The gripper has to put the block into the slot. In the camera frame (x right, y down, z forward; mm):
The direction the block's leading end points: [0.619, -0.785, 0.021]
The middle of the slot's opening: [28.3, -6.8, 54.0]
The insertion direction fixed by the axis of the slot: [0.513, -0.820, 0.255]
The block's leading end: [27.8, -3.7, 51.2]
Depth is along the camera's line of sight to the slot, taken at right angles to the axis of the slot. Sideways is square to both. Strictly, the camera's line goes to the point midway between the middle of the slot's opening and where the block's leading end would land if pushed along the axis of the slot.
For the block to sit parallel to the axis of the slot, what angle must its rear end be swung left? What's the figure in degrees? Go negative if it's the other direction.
-11
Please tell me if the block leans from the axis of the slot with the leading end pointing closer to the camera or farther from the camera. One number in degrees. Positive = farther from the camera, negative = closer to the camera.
-10
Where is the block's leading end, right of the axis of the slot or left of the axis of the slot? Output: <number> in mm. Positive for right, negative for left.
1.9
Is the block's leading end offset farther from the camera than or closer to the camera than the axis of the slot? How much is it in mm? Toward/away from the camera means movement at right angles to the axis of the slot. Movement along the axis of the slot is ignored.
1.2 mm closer
